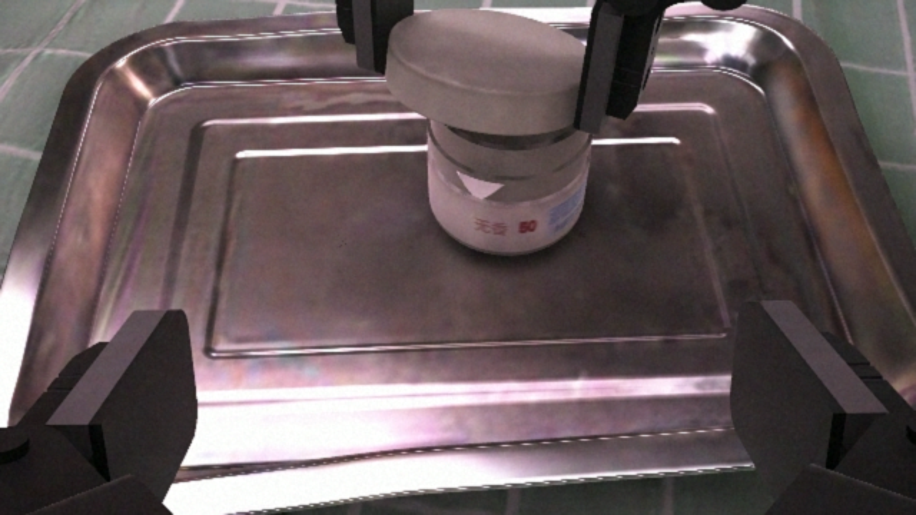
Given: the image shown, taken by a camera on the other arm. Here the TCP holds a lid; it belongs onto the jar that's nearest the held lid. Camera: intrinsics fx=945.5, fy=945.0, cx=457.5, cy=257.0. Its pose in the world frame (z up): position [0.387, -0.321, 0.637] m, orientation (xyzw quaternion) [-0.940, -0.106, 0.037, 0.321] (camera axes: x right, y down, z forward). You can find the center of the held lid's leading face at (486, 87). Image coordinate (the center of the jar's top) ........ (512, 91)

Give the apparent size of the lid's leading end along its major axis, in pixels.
204 px
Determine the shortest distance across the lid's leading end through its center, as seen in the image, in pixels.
85 px
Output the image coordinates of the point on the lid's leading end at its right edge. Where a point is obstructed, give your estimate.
(587, 101)
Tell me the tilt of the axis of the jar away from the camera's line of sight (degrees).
48 deg
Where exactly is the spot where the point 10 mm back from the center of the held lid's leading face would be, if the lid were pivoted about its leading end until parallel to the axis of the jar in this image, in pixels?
(487, 57)
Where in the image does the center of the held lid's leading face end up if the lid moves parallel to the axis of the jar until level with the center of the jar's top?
(485, 118)
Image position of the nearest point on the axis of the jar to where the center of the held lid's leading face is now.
(513, 60)
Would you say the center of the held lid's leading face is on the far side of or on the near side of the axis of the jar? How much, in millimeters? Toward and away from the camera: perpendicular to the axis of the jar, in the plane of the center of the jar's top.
Near side, 11.1 mm
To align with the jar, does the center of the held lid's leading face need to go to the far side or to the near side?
Far side
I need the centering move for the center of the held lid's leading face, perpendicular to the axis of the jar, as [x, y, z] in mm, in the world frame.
[4.9, 12.1, 0.0]
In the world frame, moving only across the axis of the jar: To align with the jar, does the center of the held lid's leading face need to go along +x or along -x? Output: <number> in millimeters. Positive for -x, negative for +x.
-4.9
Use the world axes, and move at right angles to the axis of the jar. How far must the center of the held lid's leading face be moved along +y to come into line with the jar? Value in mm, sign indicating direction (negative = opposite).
12.1
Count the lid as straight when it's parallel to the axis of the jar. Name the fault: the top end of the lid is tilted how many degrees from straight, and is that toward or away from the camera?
18 degrees away from the camera
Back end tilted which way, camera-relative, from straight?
Away from the camera.
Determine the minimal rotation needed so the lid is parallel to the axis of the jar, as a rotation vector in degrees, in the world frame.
[19, -3, 0]
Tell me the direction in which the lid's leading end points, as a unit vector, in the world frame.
[-0.06, -0.32, -0.95]
